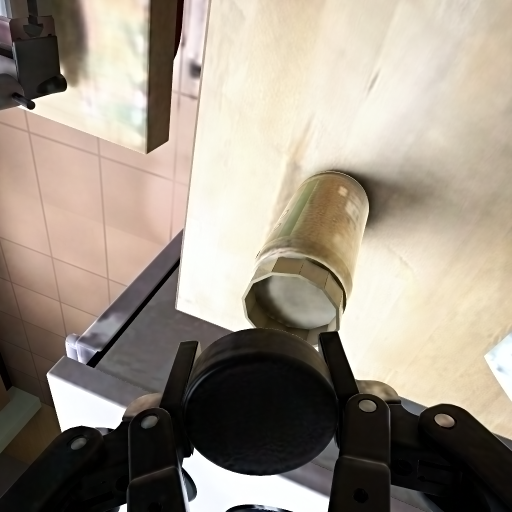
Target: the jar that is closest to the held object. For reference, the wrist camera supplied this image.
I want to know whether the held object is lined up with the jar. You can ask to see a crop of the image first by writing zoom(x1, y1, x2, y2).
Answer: zoom(140, 180, 450, 490)
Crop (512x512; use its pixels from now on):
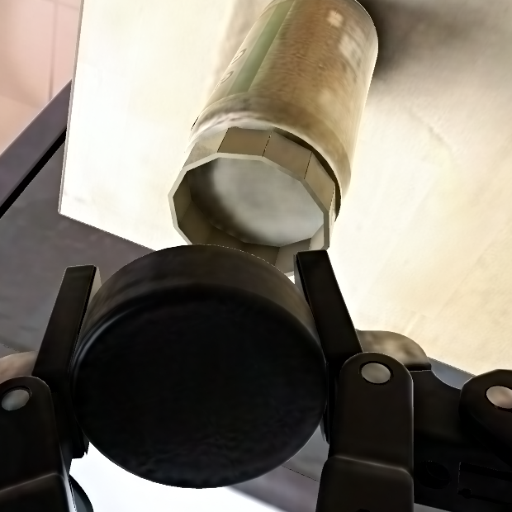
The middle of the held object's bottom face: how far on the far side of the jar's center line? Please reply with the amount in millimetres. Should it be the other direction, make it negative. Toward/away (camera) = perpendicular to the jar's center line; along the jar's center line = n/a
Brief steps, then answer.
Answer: Leading end at (198, 343), jar at (246, 220)
Gap along the axis ≈ 39.1 mm
Pushed straight on, it lands at (244, 218)
Its miss has a component of 1.0 px towards the camera
Scale that way ≈ 2.81 px/mm
Offset = 1.0 / 2.81 = 0.4 mm
Answer: -0.4
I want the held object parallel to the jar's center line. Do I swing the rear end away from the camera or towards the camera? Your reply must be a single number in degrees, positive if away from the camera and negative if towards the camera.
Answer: 18
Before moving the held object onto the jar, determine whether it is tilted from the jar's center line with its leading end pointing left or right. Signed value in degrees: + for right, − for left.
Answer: -14
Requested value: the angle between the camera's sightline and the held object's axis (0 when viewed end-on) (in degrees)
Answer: 40
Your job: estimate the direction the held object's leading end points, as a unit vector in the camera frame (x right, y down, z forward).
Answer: [0.01, -0.35, 0.94]
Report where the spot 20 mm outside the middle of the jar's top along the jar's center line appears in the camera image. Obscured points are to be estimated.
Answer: (225, 277)
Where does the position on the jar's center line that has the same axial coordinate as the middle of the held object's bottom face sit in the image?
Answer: (201, 345)
